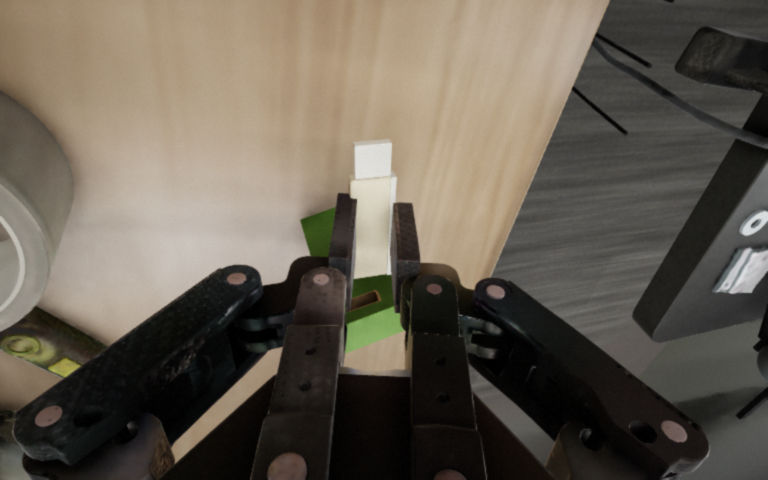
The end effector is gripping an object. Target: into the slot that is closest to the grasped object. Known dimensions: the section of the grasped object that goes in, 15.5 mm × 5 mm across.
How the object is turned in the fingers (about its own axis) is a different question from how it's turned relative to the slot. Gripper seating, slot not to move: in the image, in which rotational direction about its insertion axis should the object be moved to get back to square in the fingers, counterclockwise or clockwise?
Clockwise

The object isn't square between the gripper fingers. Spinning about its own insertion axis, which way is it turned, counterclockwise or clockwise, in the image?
counterclockwise

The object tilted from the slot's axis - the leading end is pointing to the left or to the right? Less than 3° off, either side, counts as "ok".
Left

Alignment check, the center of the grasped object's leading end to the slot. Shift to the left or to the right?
Left

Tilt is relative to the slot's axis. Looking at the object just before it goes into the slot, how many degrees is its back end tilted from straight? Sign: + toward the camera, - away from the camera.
-2°

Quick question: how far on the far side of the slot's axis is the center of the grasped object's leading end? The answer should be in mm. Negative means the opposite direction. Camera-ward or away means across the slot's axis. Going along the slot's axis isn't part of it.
-4.1

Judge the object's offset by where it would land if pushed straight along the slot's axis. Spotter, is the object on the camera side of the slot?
Yes

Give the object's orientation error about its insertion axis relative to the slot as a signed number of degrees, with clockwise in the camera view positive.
3°

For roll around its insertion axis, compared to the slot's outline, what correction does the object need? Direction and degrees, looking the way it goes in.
Counterclockwise 3°

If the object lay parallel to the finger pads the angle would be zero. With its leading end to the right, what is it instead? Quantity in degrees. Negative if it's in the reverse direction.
0

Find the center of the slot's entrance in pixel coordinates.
(358, 302)

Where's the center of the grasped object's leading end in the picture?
(370, 273)

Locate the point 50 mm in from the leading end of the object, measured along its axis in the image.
(372, 158)

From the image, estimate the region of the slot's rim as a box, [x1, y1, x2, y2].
[339, 291, 378, 312]

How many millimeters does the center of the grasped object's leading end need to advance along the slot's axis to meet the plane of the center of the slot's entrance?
18.4 mm

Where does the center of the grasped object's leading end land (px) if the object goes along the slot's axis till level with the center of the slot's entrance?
(380, 302)
